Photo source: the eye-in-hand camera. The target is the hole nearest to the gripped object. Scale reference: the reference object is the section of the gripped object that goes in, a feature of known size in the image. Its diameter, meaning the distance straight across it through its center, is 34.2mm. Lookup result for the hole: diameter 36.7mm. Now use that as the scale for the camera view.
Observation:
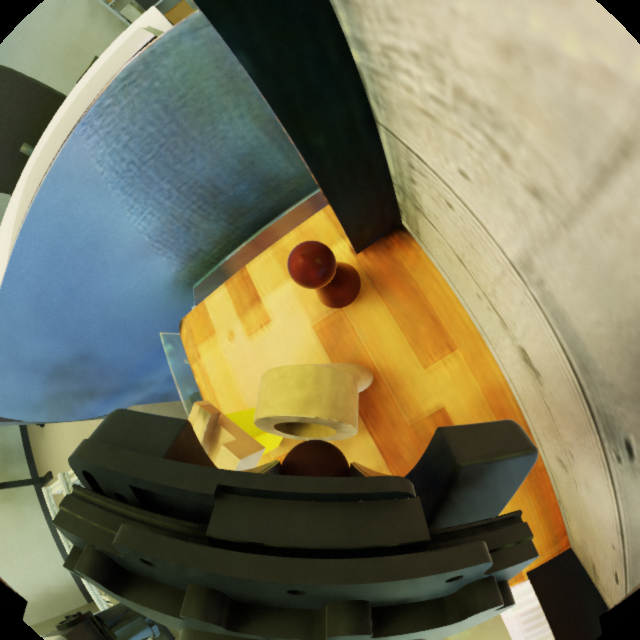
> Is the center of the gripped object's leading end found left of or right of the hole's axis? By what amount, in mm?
Right, 8 mm
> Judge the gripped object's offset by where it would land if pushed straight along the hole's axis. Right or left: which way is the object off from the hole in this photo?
It's off to the right.
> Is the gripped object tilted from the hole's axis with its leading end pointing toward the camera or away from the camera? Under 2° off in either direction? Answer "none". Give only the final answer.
none
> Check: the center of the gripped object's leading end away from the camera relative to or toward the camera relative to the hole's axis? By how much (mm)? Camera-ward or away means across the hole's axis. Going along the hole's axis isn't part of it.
Can't tell exactly from this view: probably between 9 mm toward and 3 mm away. A closer look or another angle would help.
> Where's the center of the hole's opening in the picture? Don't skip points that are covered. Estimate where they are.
(305, 430)
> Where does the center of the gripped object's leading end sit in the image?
(318, 440)
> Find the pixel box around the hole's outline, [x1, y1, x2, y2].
[273, 422, 336, 437]
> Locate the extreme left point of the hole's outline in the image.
(273, 427)
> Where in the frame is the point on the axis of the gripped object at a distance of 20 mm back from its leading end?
(315, 474)
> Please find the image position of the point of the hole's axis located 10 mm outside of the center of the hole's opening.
(303, 447)
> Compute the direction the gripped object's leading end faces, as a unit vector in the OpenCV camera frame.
[0.08, -0.82, 0.57]
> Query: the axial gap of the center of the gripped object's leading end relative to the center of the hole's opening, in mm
6 mm
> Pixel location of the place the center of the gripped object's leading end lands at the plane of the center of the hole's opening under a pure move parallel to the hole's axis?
(319, 430)
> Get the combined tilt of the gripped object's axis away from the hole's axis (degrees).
1°
